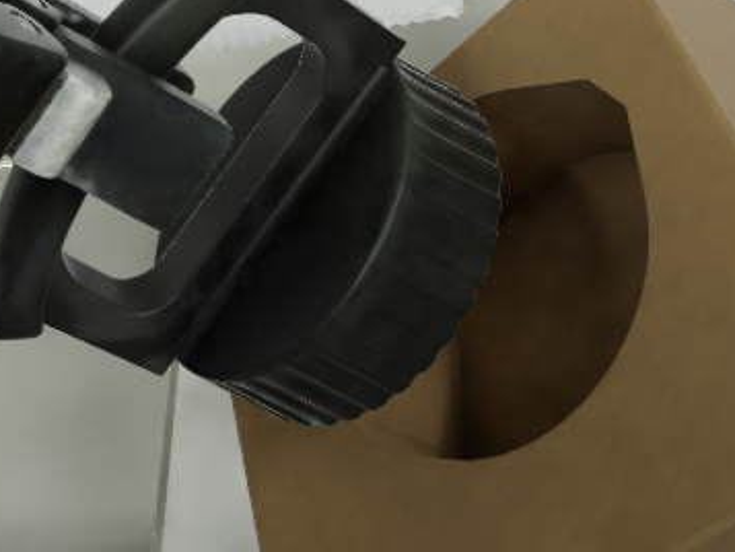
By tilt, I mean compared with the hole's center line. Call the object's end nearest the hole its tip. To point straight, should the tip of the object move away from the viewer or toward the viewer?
away
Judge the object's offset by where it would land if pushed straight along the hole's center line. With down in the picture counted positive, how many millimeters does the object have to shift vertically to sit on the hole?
-6 mm
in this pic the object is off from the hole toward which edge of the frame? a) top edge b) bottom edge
b
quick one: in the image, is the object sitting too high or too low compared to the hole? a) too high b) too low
b
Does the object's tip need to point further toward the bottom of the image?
No
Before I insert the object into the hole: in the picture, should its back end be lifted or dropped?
Dropped
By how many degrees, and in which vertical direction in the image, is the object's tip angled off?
3.2° down
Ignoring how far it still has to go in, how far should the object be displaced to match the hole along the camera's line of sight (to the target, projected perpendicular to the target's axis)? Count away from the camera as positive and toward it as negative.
-7 mm
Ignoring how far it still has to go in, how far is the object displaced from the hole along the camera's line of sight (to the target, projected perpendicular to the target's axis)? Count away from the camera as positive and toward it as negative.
+7 mm
